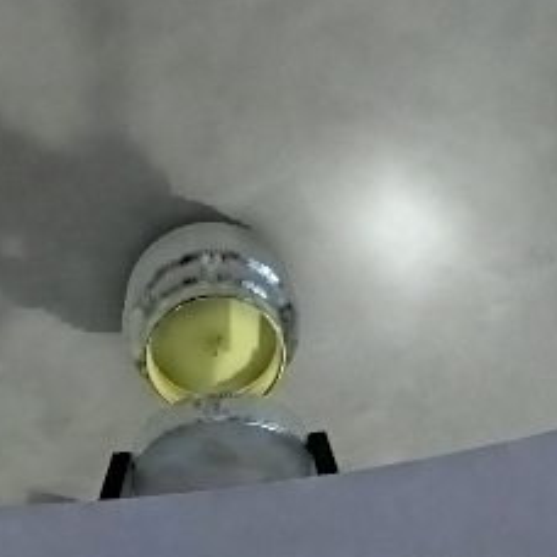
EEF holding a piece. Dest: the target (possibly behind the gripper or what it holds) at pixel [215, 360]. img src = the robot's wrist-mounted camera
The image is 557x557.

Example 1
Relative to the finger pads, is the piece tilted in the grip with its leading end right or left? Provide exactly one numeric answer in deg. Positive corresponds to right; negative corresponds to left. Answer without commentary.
-1
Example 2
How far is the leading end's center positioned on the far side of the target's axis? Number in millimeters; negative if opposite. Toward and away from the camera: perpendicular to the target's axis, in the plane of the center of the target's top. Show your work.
Leading end at [221, 453], target at [215, 360]
Gap along the axis ≈ 41.9 mm
Pushed straight on, it lands at [216, 389]
Its miss has a component of 29.6 px away from the camera
Scale that way ≈ 2.06 px/mm
Offset = 29.6 / 2.06 = 14.4 mm
Answer: 14.4
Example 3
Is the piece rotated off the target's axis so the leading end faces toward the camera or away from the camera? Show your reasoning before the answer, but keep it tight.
If it were straight, the piece would be seen about 40° from end-on
It's seen about 51° from end-on
Its back end leans 51 - 40 = 11° away from the camera, so its leading end points toward the camera
Answer: toward
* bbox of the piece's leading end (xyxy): [132, 390, 310, 503]
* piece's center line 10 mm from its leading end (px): [223, 475]
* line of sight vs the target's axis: 30°
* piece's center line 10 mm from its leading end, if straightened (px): [223, 471]
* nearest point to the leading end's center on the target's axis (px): [220, 421]
